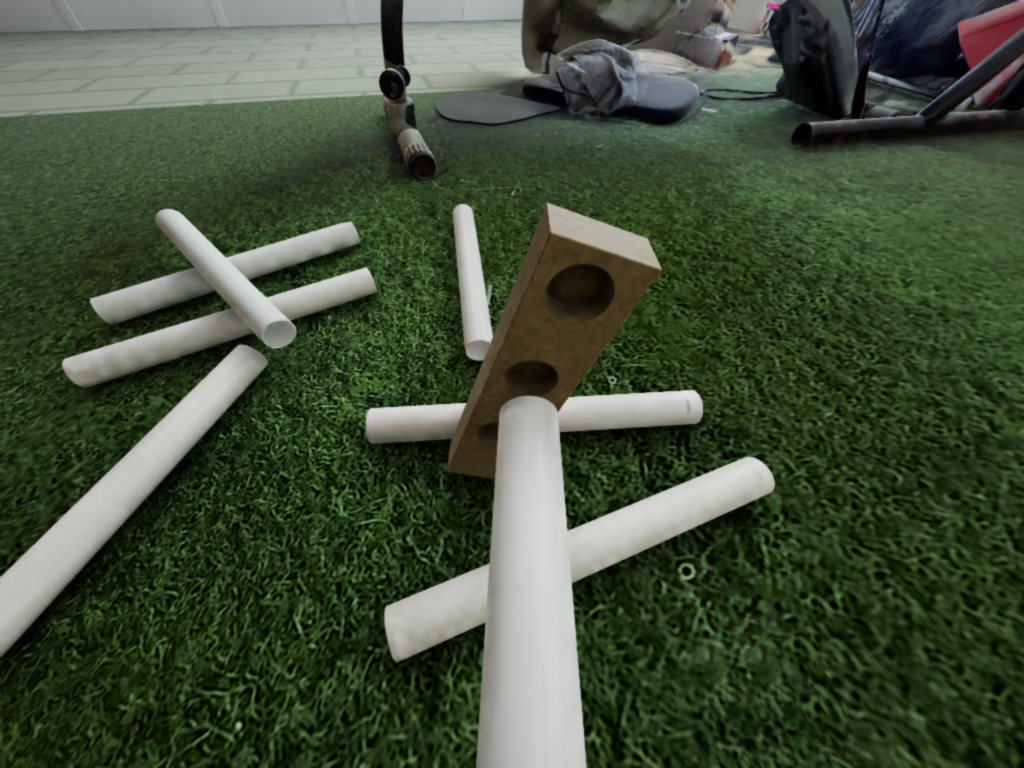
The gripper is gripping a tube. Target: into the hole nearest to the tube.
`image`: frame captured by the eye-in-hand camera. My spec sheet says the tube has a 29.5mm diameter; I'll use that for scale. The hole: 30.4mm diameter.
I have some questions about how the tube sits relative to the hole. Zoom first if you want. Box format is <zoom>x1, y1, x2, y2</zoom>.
<zoom>380, 300, 750, 670</zoom>
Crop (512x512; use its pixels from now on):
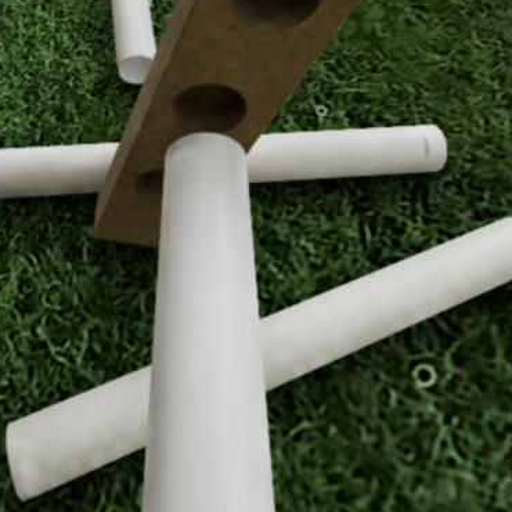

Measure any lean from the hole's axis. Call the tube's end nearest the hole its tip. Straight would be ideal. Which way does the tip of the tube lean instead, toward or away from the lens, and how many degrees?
Away from the lens, 4.9°

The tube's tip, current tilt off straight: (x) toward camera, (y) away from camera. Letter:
y

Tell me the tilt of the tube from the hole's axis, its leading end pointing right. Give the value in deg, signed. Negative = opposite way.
1.1

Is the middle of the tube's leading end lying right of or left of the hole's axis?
Left

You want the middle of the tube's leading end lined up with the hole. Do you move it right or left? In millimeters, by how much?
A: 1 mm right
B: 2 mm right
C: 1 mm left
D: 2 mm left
B

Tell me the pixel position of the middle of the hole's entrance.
[208, 110]

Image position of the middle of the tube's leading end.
[205, 159]

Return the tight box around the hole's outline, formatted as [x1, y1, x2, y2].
[170, 83, 247, 134]

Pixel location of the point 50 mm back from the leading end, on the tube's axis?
[206, 287]

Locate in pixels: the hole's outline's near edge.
[207, 83]

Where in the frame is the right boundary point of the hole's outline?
[247, 109]

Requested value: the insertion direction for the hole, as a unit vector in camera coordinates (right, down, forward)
[0.00, -0.76, 0.65]

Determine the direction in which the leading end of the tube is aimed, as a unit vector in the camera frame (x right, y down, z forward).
[0.03, -0.70, 0.71]

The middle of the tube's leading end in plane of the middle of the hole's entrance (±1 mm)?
No

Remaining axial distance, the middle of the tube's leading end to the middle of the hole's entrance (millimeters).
24 mm

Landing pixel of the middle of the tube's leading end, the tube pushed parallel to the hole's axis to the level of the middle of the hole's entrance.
[204, 110]

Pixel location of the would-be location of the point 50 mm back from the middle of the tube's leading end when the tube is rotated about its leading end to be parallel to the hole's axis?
[209, 293]

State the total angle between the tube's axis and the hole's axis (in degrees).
5.0°
